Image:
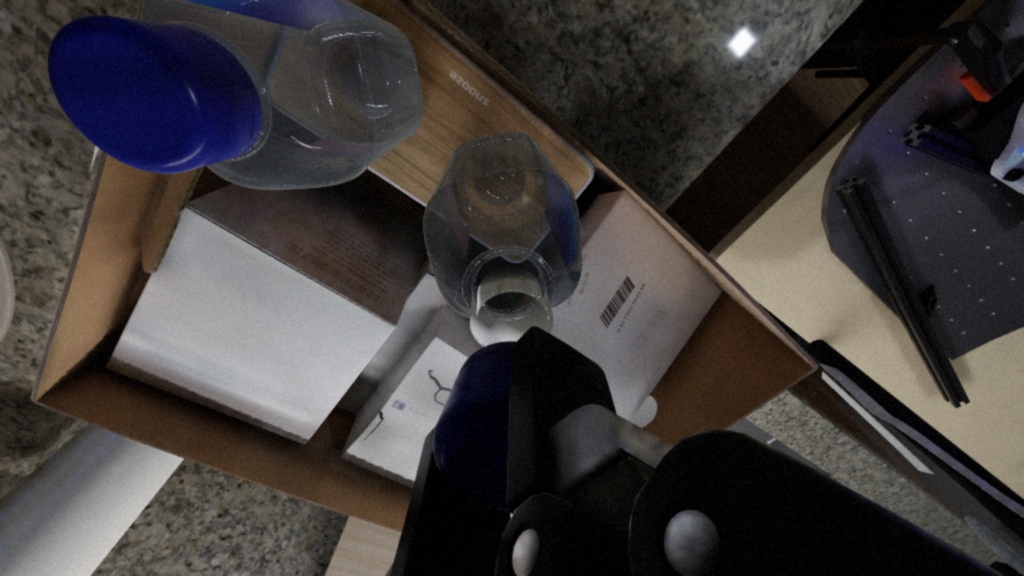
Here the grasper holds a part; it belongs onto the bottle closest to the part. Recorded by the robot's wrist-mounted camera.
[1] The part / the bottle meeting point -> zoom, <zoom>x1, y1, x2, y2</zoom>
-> <zoom>370, 220, 710, 560</zoom>
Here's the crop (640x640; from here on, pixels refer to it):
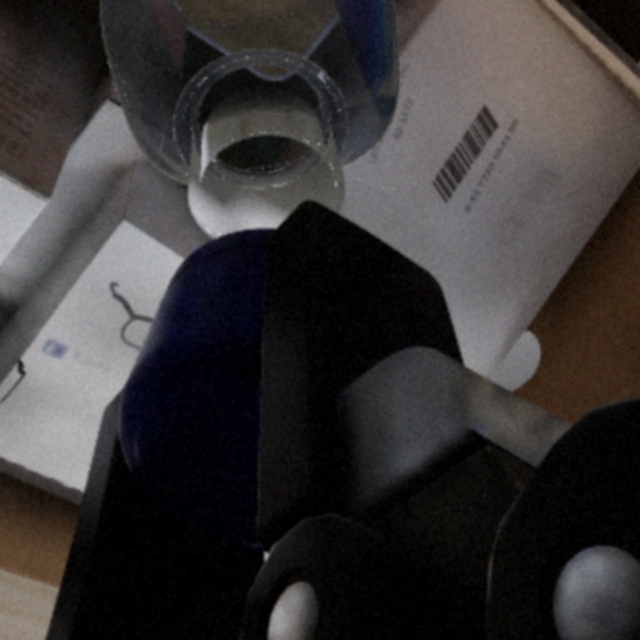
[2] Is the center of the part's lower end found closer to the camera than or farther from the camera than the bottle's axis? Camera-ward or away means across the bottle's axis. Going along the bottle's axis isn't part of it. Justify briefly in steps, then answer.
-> Leading end at (276, 327), bottle at (266, 194)
Gap along the axis ≈ 24.9 mm
Pushed straight on, it lands at (267, 214)
Its miss has a component of 20.3 px farther from the camera
Scale that way ≈ 5.05 px/mm
Offset = 20.3 / 5.05 = 4.0 mm
Final answer: farther
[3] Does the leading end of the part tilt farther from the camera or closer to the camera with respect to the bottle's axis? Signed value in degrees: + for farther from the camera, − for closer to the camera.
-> 8
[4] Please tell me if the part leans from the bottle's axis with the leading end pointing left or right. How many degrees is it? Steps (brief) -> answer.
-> Leading end at (276, 327)
20 mm back along its center line: (251, 447)
If it were straight, that would be at (287, 464)
The difference has a component of 34.5 px left
At about 9.36 px/mm, that's 34.5 / 9.36 = 3.7 mm
Its back end leans asin(3.7 / 20) = 11° that way, so its leading end points right
Final answer: right, 11 deg
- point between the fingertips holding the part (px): (269, 340)
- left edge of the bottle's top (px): (187, 200)
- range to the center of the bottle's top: 11.3 cm
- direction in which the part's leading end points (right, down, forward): [0.14, -0.38, 0.91]
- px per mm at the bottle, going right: 6.2
